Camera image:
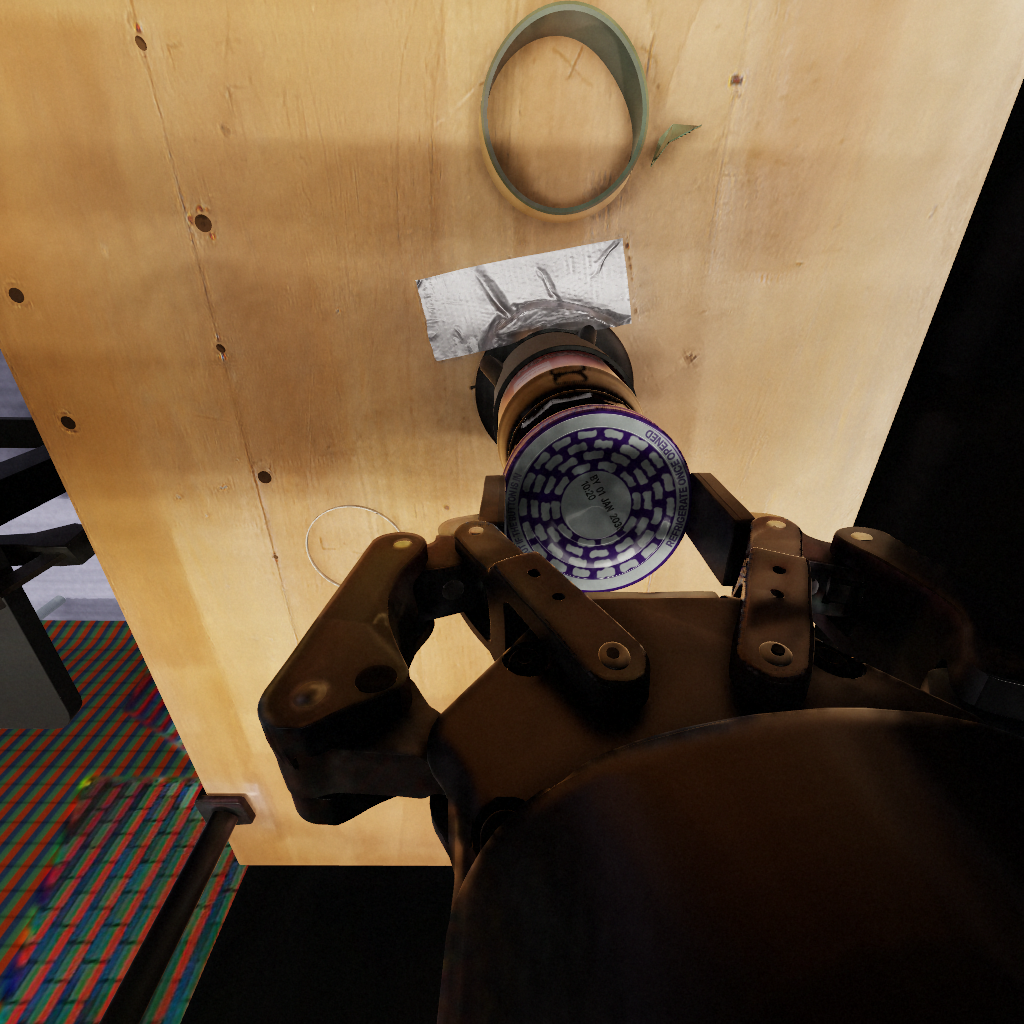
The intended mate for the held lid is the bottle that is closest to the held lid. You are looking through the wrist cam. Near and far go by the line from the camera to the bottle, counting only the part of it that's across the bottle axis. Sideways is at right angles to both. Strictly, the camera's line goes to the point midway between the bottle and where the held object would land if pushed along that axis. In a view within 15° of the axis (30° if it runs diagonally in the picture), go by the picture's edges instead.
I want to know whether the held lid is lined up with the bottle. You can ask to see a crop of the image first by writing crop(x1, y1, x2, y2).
crop(400, 330, 730, 660)
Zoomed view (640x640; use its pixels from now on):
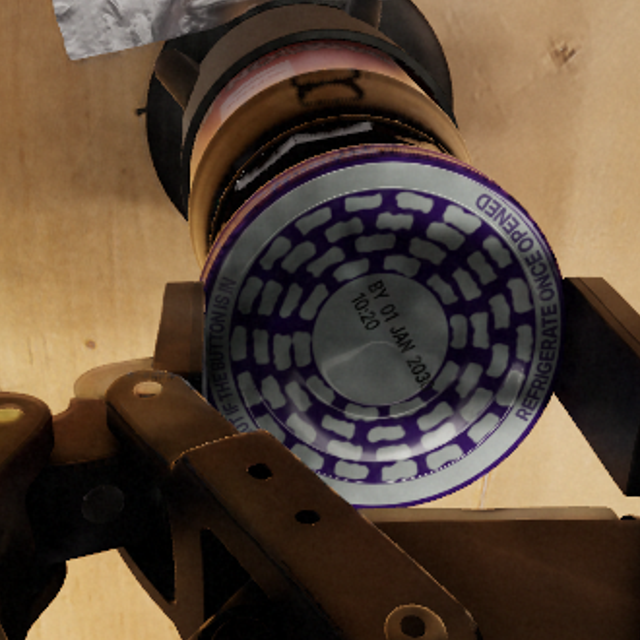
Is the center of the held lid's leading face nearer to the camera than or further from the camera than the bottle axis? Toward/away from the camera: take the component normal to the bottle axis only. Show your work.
Leading end at (373, 329), bottle at (351, 268)
Gap along the axis ≈ 33.2 mm
Pushed straight on, it lands at (350, 262)
Its miss has a component of 6.5 px nearer to the camera
Scale that way ≈ 4.22 px/mm
Offset = 6.5 / 4.22 = 1.5 mm
So: nearer
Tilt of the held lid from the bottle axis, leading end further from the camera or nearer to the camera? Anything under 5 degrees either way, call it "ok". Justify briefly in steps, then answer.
Leading end at (373, 329)
10 mm back along its center line: (383, 344)
If it were straight, that would be at (382, 354)
The difference has a component of 8.2 px nearer to the camera
At about 5.0 px/mm, that's 8.2 / 5.0 = 1.6 mm
Its back end leans asin(1.6 / 10) = 9° that way, so its leading end points further from the camera
So: further
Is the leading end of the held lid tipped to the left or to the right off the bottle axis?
left
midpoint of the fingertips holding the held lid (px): (371, 316)
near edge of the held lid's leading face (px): (311, 157)
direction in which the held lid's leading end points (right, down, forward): [-0.01, -0.30, 0.96]
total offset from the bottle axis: 1.5 mm
